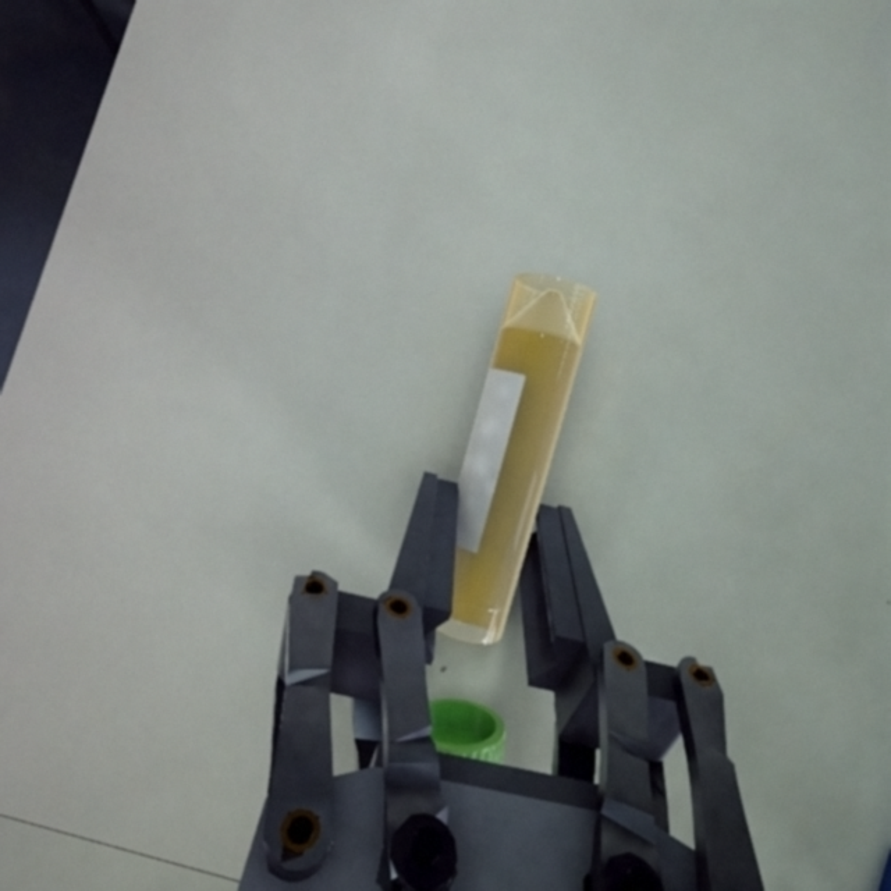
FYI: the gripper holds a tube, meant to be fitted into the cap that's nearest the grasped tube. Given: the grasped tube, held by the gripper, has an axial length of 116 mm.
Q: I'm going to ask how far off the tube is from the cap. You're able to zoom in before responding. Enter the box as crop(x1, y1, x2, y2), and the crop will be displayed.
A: crop(220, 330, 710, 820)
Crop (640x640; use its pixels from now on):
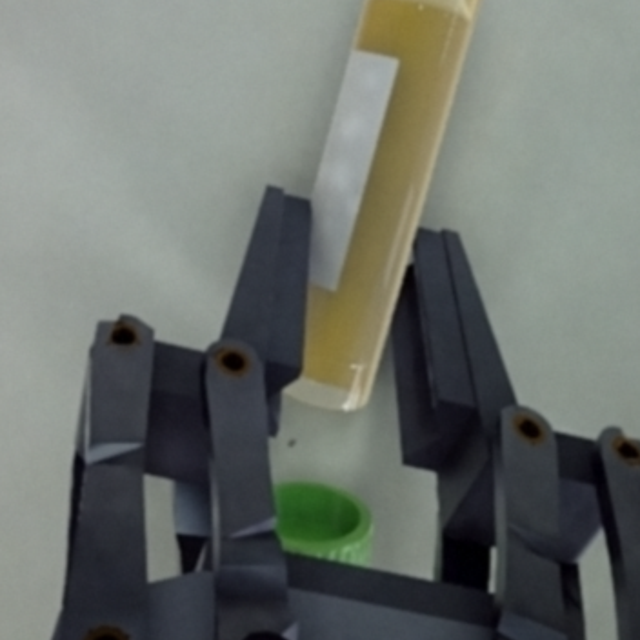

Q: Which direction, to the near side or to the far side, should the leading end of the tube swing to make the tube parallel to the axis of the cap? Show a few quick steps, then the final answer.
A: If it were straight, the tube would be seen about 71° from end-on
It's seen about 68° from end-on
Its rear end leans 71 - 68 = 3° to the near side, so its leading end points to the far side
=> near side

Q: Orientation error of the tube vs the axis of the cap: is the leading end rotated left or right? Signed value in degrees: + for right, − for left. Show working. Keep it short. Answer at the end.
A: Leading end at (316, 384)
50 mm back along its center line: (367, 200)
If it were straight, that would be at (328, 192)
The difference has a component of 39.1 px right
At about 3.94 px/mm, that's 39.1 / 3.94 = 9.9 mm
Its rear end leans asin(9.9 / 50) = 11° that way, so its leading end points left
=> -11

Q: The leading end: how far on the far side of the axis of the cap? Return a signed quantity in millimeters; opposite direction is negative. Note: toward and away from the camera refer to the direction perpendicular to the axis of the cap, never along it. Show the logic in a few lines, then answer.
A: Leading end at (316, 384), cap at (307, 512)
Gap along the axis ≈ 34.7 mm
Pushed straight in, it lands at (307, 516)
Its miss has a component of 3.8 px to the near side
Scale that way ≈ 2.0 px/mm
Offset = 3.8 / 2.0 = 1.9 mm
=> -1.9

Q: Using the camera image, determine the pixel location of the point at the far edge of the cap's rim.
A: (309, 486)

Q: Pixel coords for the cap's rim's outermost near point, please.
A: (305, 542)

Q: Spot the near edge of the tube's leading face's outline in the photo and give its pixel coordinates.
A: (314, 407)

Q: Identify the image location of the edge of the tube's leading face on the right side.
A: (367, 398)

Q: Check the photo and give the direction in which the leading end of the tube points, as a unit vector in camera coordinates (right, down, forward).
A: [-0.25, 0.96, 0.10]

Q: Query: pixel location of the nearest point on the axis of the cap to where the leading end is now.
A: (315, 382)
